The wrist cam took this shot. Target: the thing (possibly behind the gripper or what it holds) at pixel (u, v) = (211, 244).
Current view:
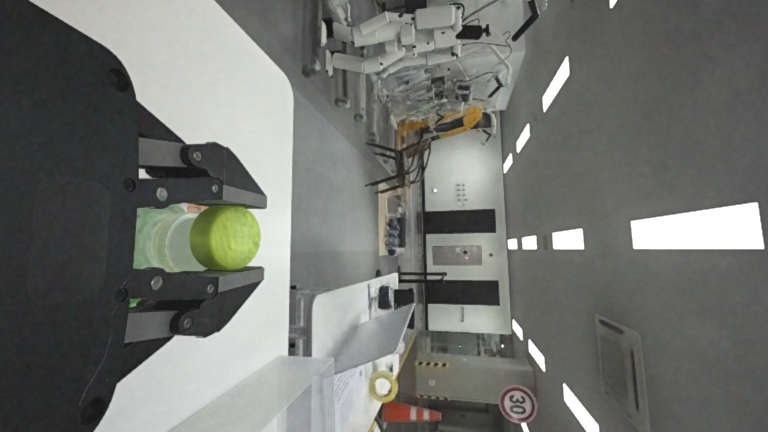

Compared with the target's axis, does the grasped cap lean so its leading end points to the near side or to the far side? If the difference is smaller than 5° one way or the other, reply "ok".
Far side
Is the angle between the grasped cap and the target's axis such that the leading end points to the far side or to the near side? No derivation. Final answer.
Far side
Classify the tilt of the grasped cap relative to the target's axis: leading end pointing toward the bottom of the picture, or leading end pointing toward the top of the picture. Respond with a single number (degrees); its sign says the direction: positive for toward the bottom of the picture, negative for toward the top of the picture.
-1
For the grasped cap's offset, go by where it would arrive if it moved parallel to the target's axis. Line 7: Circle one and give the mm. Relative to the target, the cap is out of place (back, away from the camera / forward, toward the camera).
Back, away from the camera, 2.1 mm
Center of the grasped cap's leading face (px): (220,237)
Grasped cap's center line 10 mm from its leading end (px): (235,237)
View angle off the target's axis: 48°
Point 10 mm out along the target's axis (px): (230,244)
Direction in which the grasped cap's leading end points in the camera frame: [-0.92, 0.03, 0.38]
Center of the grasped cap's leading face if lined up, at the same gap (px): (216,244)
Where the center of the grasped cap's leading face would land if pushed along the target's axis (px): (215,237)
